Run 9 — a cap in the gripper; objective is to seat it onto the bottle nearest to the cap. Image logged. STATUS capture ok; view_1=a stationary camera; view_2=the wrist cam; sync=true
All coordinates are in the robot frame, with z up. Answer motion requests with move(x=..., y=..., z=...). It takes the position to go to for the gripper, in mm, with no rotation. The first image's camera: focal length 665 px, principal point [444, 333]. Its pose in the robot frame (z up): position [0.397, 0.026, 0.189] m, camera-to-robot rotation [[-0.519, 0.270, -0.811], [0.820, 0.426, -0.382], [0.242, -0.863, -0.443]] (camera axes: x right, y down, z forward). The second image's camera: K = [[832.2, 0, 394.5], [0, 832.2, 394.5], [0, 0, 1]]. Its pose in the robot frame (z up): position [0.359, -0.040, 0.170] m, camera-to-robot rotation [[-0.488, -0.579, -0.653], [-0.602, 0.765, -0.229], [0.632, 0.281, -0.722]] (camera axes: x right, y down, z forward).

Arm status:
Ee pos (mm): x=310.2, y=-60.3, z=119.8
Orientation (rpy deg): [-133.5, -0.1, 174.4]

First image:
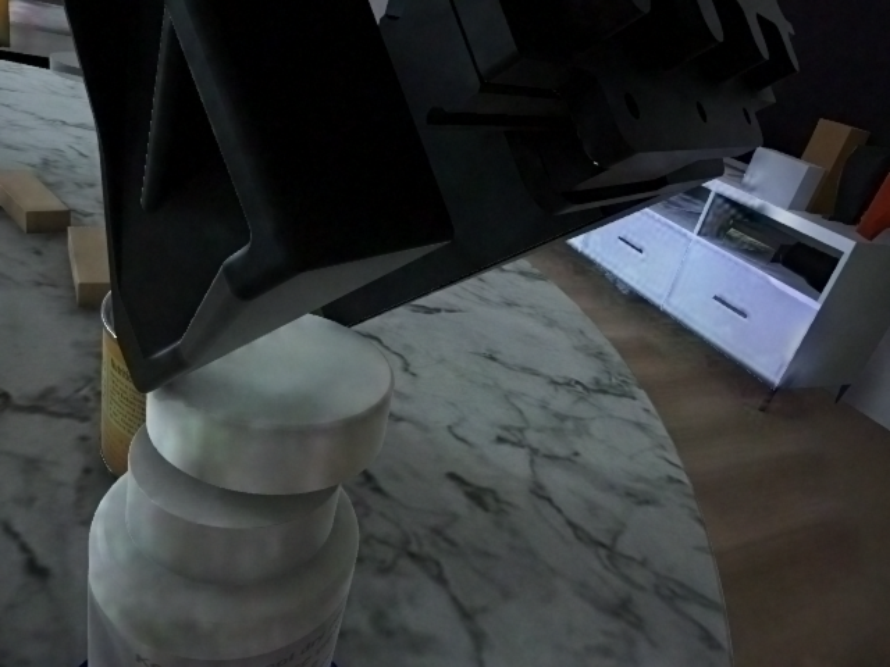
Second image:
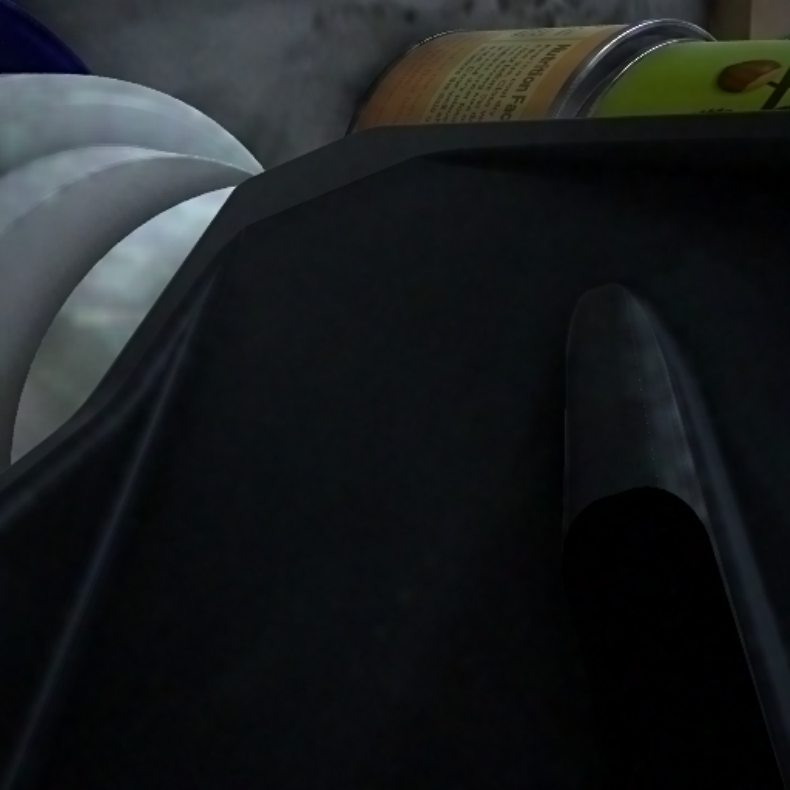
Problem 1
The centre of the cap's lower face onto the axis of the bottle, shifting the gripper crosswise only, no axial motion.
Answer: move(x=318.5, y=-58.9, z=119.8)
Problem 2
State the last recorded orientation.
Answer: [-133.5, -0.1, 174.4]
